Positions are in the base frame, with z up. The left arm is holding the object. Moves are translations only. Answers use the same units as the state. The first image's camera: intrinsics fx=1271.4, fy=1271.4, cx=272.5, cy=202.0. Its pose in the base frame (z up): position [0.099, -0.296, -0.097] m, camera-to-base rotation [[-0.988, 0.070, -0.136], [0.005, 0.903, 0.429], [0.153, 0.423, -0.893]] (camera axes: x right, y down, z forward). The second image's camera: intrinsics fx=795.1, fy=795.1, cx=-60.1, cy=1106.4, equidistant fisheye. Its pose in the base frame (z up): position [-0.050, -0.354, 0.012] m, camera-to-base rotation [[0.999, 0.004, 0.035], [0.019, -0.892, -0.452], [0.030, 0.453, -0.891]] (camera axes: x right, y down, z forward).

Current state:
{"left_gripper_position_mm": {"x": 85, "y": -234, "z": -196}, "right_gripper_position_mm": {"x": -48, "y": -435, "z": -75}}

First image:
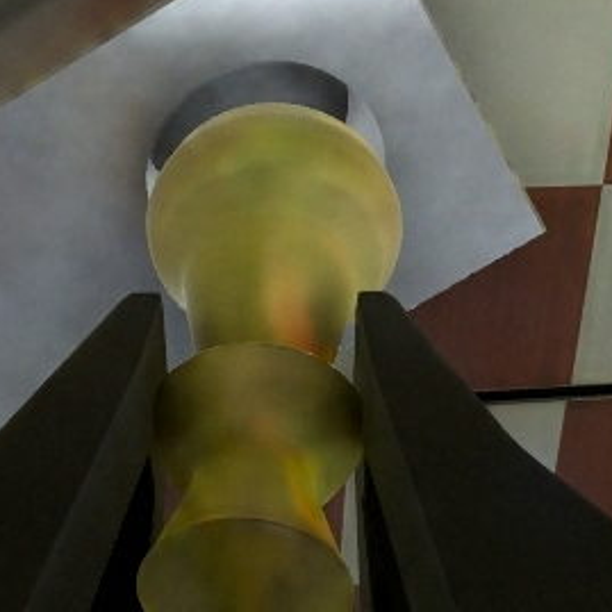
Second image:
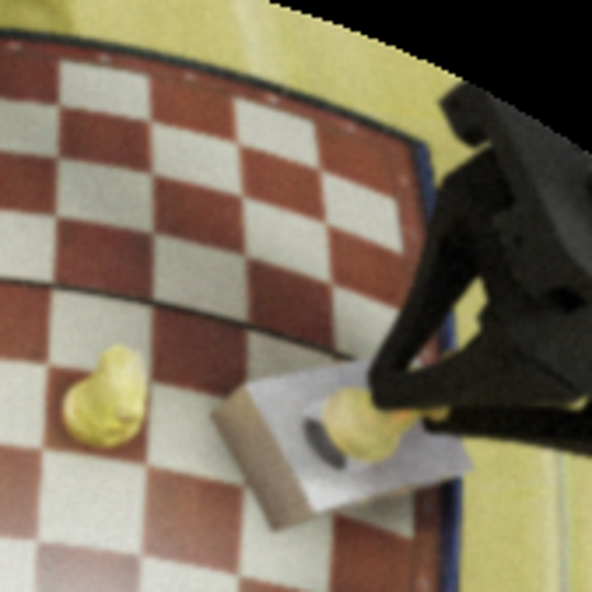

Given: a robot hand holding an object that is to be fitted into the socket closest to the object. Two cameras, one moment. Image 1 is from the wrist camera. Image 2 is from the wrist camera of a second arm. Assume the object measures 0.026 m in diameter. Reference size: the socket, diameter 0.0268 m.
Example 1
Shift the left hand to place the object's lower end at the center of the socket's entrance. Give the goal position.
{"x": 85, "y": -234, "z": -204}

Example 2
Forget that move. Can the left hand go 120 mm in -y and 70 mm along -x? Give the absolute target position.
{"x": 15, "y": -354, "z": -196}
